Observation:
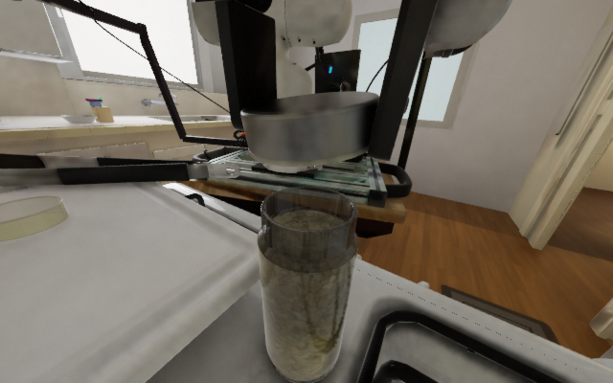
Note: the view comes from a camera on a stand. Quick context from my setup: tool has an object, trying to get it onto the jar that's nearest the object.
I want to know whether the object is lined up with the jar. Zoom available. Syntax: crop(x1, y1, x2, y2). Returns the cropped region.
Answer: crop(170, 90, 410, 330)
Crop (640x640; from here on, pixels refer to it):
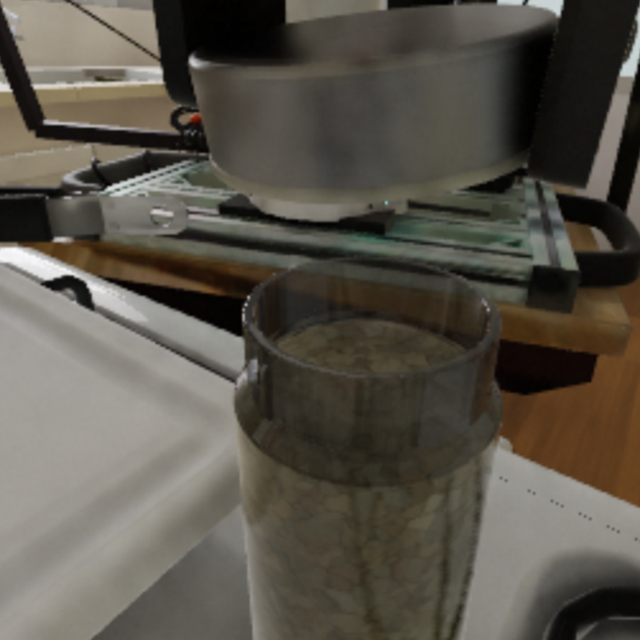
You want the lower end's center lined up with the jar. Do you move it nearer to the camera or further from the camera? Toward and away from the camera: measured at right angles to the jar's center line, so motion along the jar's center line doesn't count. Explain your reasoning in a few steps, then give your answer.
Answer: Lower end at (379, 137), jar at (372, 304)
Gap along the axis ≈ 24.5 mm
Pushed straight on, it lands at (372, 297)
Its miss has a component of 7.0 px further from the camera
Scale that way ≈ 2.98 px/mm
Offset = 7.0 / 2.98 = 2.3 mm
Final answer: Nearer
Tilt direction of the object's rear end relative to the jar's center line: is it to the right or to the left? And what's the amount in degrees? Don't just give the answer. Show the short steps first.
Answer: Lower end at (379, 137)
10 mm back along its center line: (372, 59)
If it were straight, that would be at (382, 58)
The difference has a component of 10.4 px to the left
At about 7.81 px/mm, that's 10.4 / 7.81 = 1.3 mm
Its rear end leans asin(1.3 / 10) = 7° that way, so its lower end points to the right
Final answer: Left, 7°
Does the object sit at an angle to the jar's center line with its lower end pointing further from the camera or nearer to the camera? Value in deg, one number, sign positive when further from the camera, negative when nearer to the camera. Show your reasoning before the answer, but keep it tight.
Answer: If it were straight, the object would be seen about 80° from end-on
It's seen about 73° from end-on
Its rear end leans 80 - 73 = 7° nearer to the camera, so its lower end points further from the camera
Final answer: 7
